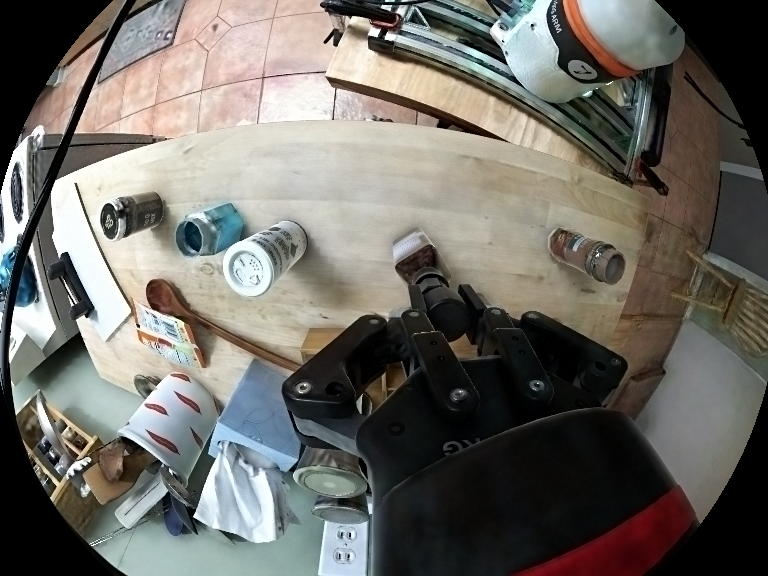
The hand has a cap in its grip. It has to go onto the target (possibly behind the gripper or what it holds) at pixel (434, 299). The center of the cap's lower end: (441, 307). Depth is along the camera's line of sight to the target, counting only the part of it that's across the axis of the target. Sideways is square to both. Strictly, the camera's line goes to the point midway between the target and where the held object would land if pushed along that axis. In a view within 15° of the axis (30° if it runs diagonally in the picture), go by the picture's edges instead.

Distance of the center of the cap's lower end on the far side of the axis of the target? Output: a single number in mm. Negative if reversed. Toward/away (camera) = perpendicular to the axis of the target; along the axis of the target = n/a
-3.5
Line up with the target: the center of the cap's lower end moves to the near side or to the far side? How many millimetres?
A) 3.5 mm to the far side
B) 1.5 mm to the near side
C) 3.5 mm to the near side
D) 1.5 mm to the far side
A
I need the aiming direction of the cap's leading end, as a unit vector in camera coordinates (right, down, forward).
[0.00, -0.37, 0.93]
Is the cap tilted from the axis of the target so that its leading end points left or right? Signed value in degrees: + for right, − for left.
0
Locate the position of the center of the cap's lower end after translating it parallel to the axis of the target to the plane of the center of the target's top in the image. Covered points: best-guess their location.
(435, 294)
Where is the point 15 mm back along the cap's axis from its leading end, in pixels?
(446, 319)
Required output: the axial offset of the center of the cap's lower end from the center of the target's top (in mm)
19.7 mm
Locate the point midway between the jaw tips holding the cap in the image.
(437, 298)
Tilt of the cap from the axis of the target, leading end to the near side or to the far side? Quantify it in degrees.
0°
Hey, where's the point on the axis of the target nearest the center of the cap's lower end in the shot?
(440, 313)
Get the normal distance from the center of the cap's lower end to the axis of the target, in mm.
3.9 mm
